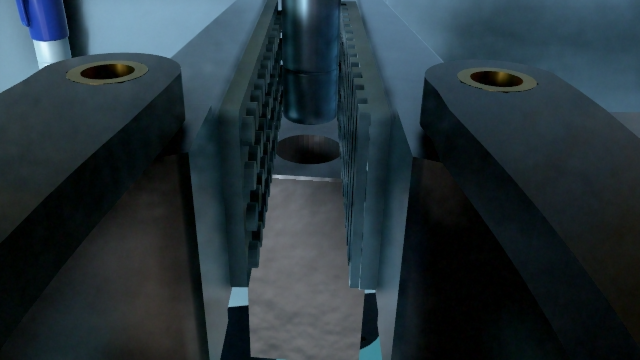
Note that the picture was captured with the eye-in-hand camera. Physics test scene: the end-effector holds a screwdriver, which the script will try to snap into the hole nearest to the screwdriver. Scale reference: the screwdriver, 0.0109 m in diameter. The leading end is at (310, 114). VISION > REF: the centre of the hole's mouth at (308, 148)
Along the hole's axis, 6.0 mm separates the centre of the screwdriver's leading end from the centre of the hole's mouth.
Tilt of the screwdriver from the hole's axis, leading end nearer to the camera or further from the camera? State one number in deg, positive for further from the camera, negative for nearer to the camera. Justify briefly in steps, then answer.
Leading end at (310, 114)
10 mm back along its center line: (310, 66)
If it were straight, that would be at (311, 66)
The difference has a component of 0.1 px nearer to the camera
At about 1.57 px/mm, that's 0.1 / 1.57 = 0.1 mm
Its tail end leans asin(0.1 / 10) = 1° that way, so its leading end points further from the camera
Final answer: 1
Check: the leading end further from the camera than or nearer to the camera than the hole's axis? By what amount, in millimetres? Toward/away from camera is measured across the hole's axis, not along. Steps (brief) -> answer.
Leading end at (310, 114), hole at (308, 148)
Gap along the axis ≈ 6.0 mm
Pushed straight in, it lands at (309, 141)
Its miss has a component of 6.7 px further from the camera
Scale that way ≈ 2.09 px/mm
Offset = 6.7 / 2.09 = 3.2 mm
Final answer: 3.2 mm further
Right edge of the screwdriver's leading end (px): (336, 115)
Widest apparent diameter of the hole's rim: 69 px
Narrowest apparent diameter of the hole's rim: 30 px
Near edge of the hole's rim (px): (308, 164)
